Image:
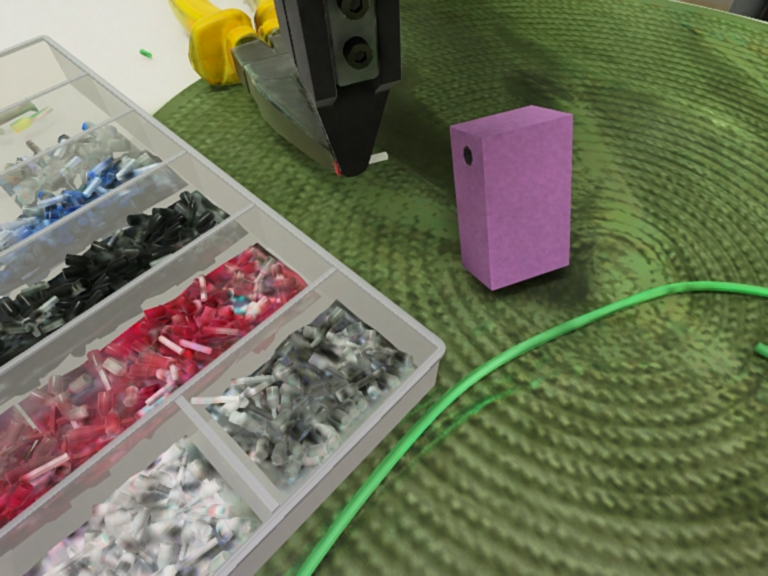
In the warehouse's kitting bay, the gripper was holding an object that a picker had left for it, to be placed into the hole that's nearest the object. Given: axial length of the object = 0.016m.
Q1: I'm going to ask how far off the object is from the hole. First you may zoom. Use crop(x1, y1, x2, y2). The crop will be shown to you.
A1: crop(330, 50, 540, 260)
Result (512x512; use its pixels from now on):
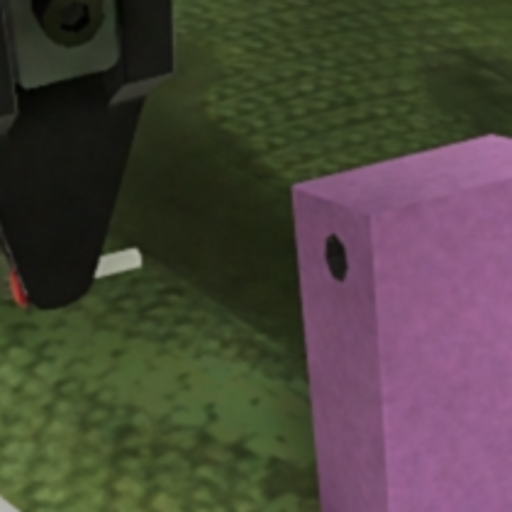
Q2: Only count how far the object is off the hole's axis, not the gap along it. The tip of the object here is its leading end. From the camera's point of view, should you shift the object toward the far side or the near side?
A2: The near side
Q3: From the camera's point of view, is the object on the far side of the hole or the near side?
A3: The far side
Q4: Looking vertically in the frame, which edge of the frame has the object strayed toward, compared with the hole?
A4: The top edge
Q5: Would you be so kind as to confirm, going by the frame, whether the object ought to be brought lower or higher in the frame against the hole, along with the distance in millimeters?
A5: Lower, 5.7 mm
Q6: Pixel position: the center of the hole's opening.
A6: (336, 257)
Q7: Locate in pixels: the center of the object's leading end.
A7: (139, 257)
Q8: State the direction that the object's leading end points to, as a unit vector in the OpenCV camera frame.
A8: [0.93, -0.29, 0.22]
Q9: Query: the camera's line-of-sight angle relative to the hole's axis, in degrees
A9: 65°
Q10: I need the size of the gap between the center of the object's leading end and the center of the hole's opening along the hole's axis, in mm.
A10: 18.9 mm
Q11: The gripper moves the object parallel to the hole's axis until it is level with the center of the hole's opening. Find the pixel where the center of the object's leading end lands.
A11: (283, 220)
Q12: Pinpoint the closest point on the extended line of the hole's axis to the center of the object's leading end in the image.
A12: (182, 299)
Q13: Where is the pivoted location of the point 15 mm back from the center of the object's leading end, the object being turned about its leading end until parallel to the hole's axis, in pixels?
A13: (18, 288)
